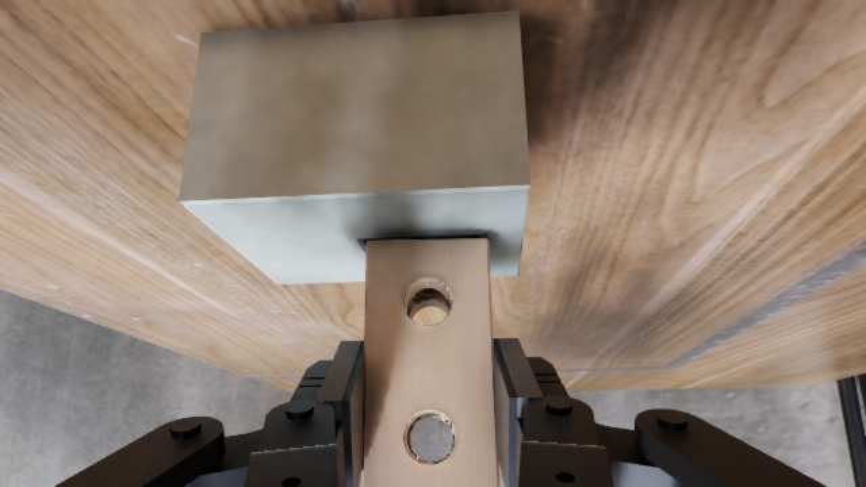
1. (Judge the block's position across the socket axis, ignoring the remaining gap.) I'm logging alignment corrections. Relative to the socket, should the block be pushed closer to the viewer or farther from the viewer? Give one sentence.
It should be pushed farther from the viewer.
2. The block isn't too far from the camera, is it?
No, it isn't.
